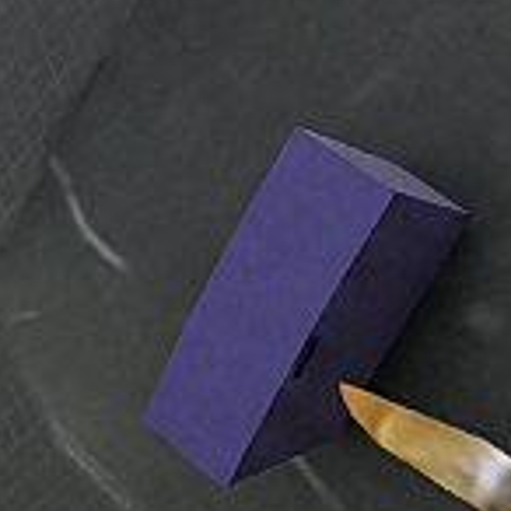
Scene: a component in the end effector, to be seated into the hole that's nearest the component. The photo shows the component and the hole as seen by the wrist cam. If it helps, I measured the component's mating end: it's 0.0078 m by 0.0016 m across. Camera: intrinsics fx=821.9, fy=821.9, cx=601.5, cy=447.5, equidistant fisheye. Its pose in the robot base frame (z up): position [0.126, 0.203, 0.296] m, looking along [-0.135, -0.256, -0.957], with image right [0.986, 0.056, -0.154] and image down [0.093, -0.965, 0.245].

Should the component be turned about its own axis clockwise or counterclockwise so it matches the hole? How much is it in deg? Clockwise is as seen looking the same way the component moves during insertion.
Hard to tell from this view: somewhere between 26.0° clockwise and 12.0° counterclockwise. I'd look again from closer, or from another side.

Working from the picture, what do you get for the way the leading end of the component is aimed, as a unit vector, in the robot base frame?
[-0.85, 0.52, 0.02]

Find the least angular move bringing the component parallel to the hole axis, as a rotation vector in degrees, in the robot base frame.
[-1, -1, 0]

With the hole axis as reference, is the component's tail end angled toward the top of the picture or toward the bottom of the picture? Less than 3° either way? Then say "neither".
neither

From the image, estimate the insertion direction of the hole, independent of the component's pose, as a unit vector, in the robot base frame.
[-0.85, 0.52, 0.00]

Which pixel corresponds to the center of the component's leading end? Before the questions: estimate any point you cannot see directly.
(338, 385)

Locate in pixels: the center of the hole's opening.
(305, 358)

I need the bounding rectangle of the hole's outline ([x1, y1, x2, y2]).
[291, 335, 321, 380]

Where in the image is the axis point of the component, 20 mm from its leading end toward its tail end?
(426, 449)

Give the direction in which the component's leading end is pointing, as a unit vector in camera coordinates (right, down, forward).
[-0.81, -0.58, -0.04]

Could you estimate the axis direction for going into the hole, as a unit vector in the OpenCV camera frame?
[-0.81, -0.58, -0.02]

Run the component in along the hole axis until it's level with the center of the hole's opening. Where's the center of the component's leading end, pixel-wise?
(307, 361)

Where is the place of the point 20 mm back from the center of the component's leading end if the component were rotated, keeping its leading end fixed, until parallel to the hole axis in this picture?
(425, 449)
